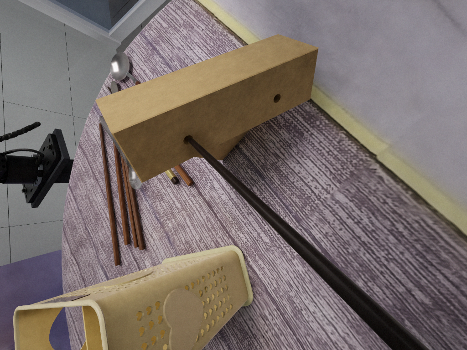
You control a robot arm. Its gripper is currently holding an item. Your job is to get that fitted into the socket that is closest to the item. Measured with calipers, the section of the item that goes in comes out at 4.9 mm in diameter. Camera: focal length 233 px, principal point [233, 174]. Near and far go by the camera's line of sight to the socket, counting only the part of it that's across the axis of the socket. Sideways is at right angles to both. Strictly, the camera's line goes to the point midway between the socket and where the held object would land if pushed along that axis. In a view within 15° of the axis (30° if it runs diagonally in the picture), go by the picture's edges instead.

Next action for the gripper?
Tilt the item's back end 3.4° to the left, pivoting on its leading end. Shift the item 0.9 mm to the left. Then push it straight in.
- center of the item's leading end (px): [189, 139]
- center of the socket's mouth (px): [188, 140]
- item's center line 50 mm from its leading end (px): [238, 186]
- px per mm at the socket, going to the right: 1.6
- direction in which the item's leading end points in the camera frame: [-0.60, -0.55, 0.58]
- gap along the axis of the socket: 1.3 mm
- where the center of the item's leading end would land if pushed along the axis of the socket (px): [188, 138]
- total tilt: 3.6°
